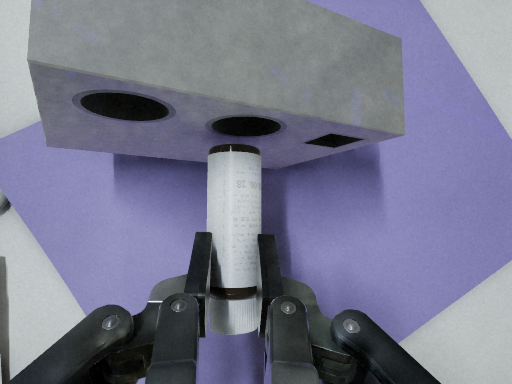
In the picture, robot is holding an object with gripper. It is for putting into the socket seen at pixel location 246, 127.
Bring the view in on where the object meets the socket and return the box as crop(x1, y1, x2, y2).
crop(60, 60, 360, 360)
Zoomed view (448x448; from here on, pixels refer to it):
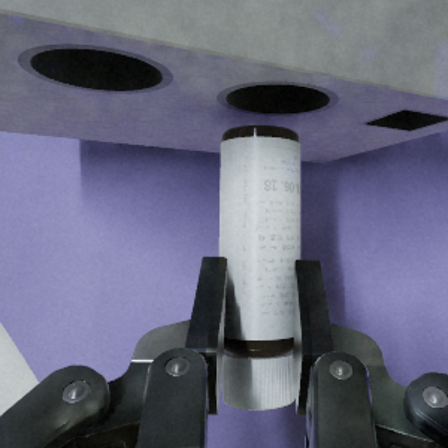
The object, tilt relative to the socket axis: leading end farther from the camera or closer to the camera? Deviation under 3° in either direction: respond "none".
none
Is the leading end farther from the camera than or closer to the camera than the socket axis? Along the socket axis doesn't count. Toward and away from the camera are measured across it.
farther
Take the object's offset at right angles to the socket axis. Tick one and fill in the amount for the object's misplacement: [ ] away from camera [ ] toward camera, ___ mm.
Away from camera, 16 mm
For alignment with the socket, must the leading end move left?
no
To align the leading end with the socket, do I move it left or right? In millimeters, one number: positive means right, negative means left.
+5
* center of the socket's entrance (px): (277, 100)
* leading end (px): (260, 132)
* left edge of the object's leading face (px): (222, 132)
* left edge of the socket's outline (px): (225, 99)
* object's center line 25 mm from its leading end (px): (260, 215)
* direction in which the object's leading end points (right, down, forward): [0.00, -0.99, 0.10]
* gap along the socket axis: 6 mm
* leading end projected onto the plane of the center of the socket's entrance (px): (261, 115)
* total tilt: 0°
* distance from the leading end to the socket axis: 16 mm
